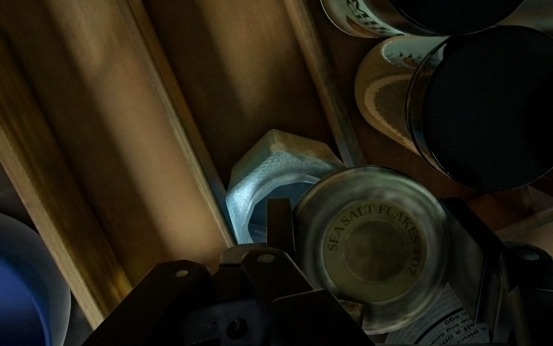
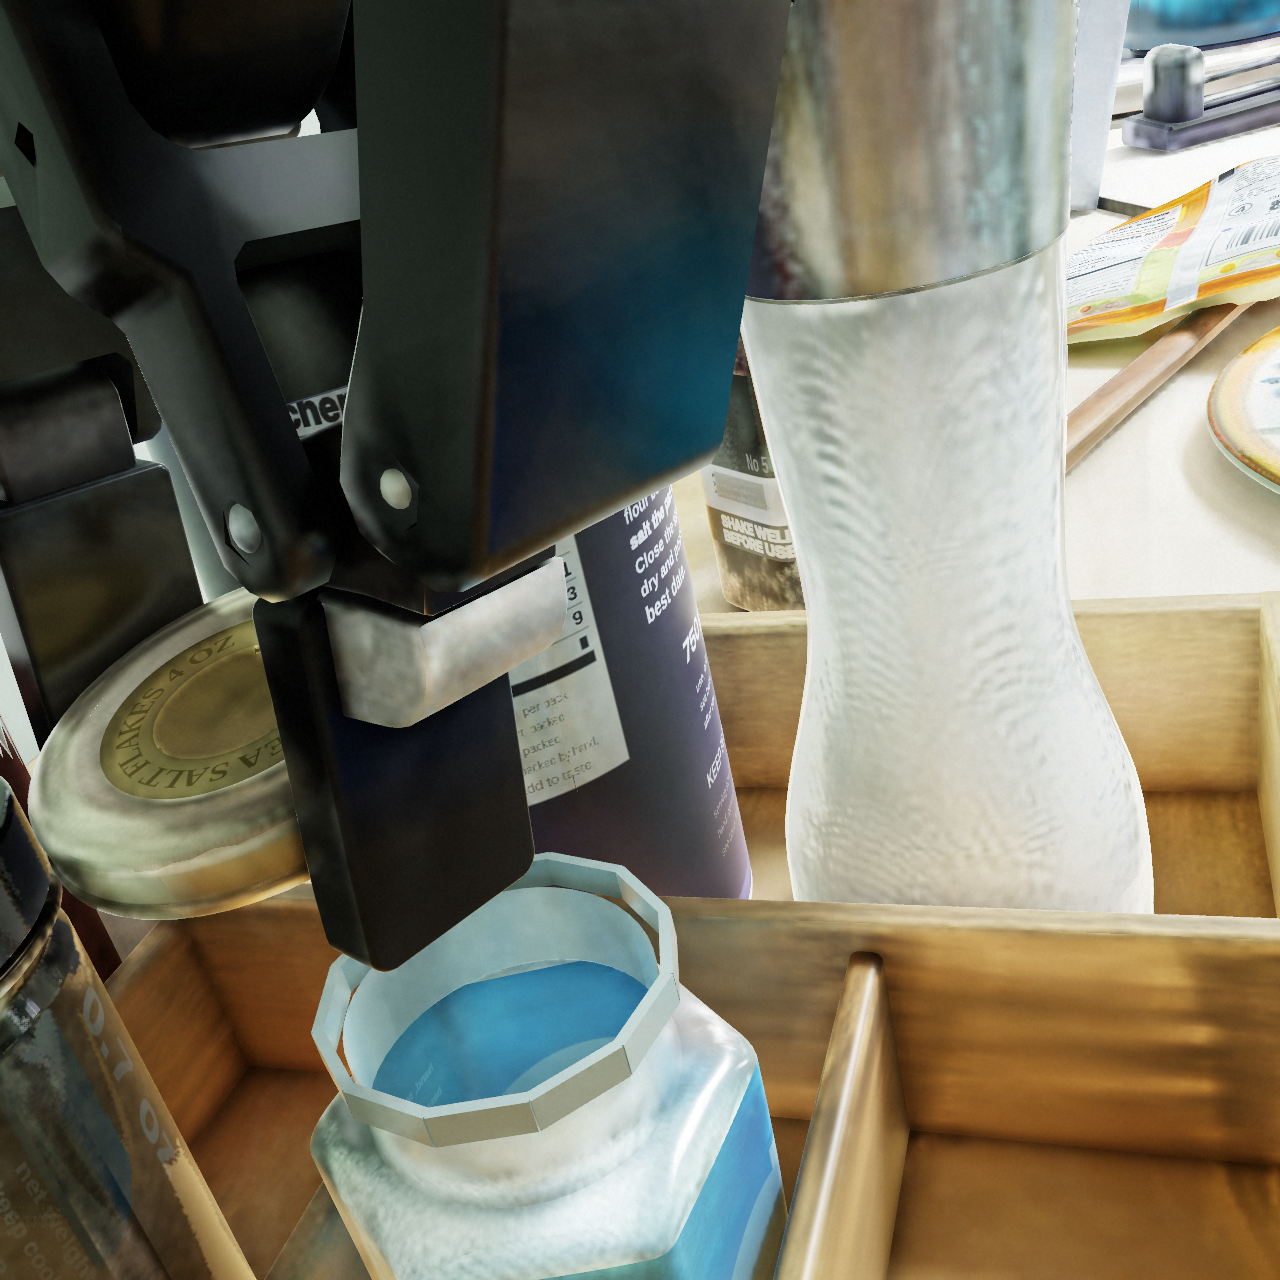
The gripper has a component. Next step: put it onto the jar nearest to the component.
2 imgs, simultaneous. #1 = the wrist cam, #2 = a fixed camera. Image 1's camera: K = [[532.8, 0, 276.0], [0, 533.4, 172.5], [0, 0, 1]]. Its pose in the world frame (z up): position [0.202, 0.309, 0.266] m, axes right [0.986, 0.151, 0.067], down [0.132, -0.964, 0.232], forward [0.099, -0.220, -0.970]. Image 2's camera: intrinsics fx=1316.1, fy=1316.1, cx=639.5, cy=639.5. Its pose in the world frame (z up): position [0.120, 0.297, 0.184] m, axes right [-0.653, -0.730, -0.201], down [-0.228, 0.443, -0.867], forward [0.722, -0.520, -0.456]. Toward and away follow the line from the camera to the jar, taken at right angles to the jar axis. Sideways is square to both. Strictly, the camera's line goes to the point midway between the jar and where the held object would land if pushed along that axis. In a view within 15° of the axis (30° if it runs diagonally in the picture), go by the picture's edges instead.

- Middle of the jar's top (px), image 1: [301, 234]
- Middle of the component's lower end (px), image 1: [366, 247]
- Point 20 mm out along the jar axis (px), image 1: [307, 255]
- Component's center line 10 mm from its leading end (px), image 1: [373, 255]
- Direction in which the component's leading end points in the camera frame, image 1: [-0.04, -0.08, 1.00]
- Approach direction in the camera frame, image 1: [-0.07, -0.23, 0.97]
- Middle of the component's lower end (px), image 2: [274, 741]
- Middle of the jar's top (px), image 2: [494, 969]
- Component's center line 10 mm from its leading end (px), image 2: [232, 671]
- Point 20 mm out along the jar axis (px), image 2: [447, 830]
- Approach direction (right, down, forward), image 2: [0.20, 0.87, 0.46]
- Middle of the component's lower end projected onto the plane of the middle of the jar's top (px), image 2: [361, 963]
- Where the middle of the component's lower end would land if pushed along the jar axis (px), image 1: [346, 215]
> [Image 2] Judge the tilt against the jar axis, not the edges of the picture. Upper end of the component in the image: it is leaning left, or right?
left
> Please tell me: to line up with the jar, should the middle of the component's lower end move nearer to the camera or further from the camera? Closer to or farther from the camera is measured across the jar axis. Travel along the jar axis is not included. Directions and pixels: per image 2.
Nearer
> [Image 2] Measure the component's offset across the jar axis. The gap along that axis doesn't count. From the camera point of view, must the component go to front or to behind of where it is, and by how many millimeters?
To front, 10.7 mm
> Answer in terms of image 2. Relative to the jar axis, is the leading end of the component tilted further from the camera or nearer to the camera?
Further
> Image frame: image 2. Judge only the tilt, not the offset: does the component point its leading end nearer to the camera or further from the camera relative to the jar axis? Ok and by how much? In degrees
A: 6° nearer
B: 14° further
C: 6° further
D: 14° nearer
C
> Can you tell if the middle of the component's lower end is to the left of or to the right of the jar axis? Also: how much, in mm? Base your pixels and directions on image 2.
Left, 14.0 mm
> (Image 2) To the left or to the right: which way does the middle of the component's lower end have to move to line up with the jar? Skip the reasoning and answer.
Right
